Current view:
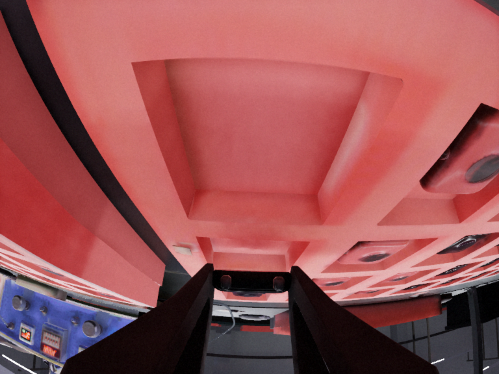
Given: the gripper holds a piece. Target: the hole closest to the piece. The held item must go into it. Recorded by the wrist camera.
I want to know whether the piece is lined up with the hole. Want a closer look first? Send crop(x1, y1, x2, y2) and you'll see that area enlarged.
crop(140, 110, 400, 370)
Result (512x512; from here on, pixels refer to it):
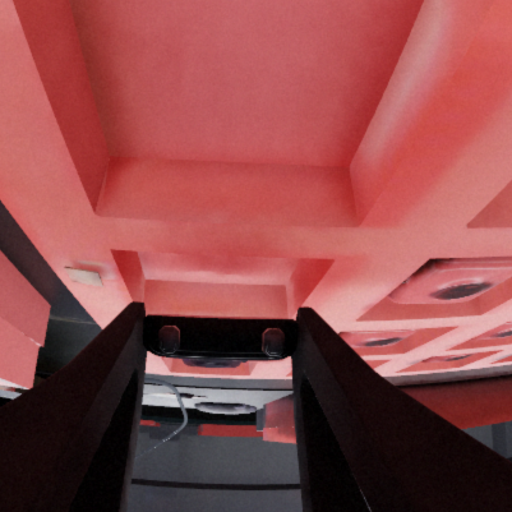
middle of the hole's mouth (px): (218, 294)
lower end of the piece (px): (219, 317)
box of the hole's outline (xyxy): [108, 246, 337, 322]
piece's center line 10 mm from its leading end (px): (218, 356)
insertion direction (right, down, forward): [0.04, -0.85, 0.53]
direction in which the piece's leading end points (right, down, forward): [0.03, -0.95, 0.31]
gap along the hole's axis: 7.8 mm
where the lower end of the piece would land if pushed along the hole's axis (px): (220, 287)
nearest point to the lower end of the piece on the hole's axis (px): (216, 322)
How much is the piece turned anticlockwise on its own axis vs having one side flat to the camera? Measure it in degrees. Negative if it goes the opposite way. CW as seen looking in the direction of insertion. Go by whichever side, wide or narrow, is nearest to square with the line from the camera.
-1
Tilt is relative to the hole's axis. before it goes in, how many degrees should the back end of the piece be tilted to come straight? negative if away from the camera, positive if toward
+14°
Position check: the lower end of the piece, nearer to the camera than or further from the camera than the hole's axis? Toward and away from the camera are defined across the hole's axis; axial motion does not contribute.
nearer
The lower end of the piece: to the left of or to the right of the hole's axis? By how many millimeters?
right, 0.6 mm
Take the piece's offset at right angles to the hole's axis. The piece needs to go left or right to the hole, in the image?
Left
